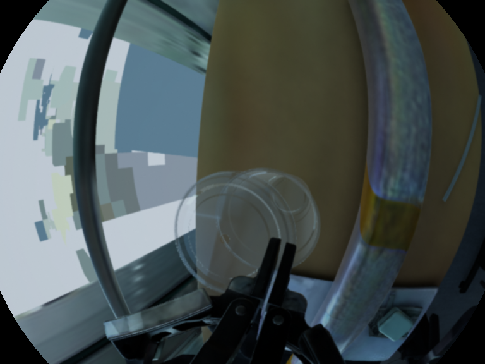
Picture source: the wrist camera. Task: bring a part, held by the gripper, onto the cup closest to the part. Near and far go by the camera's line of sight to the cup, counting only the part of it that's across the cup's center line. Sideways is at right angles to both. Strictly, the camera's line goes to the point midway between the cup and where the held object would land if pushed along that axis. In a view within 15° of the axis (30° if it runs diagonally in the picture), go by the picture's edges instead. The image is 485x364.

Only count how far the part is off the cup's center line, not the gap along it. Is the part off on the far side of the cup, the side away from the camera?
Yes

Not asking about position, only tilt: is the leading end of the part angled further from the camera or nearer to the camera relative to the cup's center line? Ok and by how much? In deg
further, 13 deg

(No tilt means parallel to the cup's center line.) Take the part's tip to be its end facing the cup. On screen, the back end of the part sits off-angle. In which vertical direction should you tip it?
Down

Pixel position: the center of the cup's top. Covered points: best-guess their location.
[263, 224]

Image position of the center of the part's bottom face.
[229, 236]

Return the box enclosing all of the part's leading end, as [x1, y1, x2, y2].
[177, 170, 296, 293]

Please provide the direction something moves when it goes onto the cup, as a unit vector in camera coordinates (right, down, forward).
[0.43, -0.15, 0.89]

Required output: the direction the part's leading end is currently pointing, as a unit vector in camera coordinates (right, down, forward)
[0.32, 0.05, 0.95]

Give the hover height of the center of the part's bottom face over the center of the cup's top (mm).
25.5 mm

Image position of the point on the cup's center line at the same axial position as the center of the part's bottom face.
[250, 237]

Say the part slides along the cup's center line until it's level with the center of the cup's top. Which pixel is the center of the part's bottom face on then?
[243, 224]
